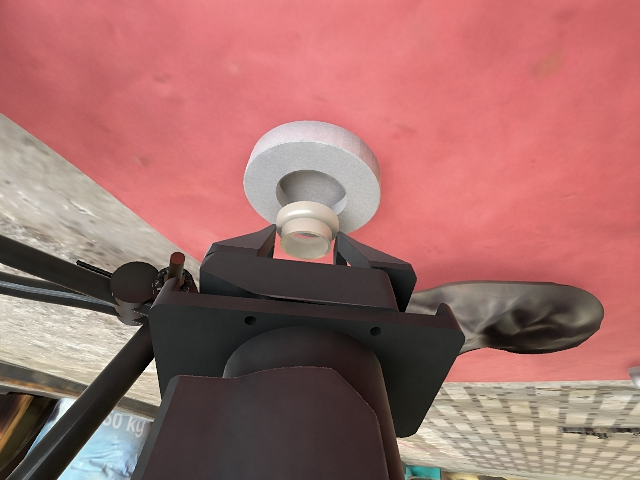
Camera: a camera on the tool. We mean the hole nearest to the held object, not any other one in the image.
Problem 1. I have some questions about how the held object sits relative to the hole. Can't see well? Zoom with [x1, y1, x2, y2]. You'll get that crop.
[240, 130, 390, 280]
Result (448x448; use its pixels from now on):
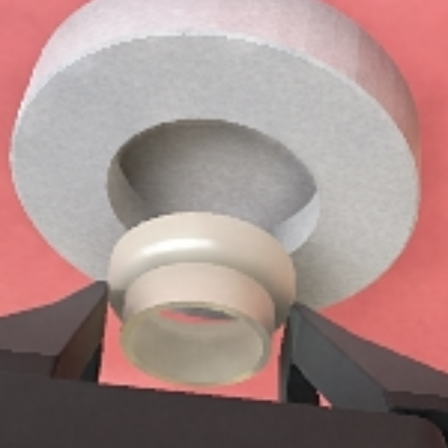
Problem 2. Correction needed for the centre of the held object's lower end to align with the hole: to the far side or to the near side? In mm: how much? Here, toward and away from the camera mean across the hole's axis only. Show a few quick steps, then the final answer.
Leading end at (202, 274), hole at (212, 200)
Gap along the axis ≈ 8.7 mm
Pushed straight in, it lands at (207, 242)
Its miss has a component of 42.5 px to the far side
Scale that way ≈ 3.26 px/mm
Offset = 42.5 / 3.26 = 13.0 mm
=> Near side, 13.0 mm
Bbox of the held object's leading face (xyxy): [110, 212, 294, 327]
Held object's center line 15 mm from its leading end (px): (197, 334)
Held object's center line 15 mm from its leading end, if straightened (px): (191, 333)
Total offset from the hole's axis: 13.1 mm
